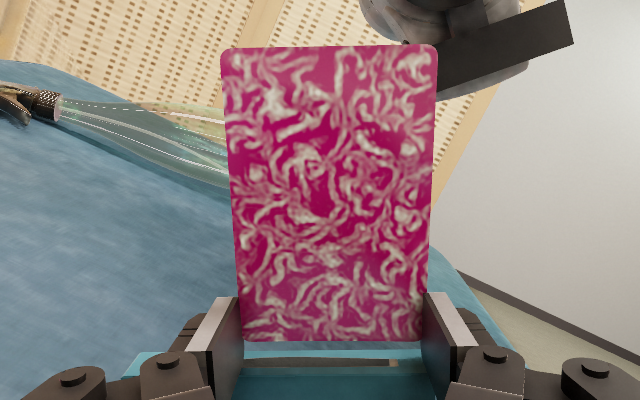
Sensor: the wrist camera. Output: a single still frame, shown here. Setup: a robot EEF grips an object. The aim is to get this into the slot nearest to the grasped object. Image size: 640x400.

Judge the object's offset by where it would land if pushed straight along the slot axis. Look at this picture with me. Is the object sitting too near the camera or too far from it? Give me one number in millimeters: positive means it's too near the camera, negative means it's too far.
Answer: -0.9 mm
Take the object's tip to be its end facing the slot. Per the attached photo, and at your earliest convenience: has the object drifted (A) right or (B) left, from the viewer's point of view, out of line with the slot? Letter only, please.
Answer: A
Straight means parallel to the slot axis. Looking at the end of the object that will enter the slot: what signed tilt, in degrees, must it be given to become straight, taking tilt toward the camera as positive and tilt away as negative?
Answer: 4.8°
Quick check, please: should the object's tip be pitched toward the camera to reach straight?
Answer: Yes
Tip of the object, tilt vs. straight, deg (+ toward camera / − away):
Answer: -4.8°
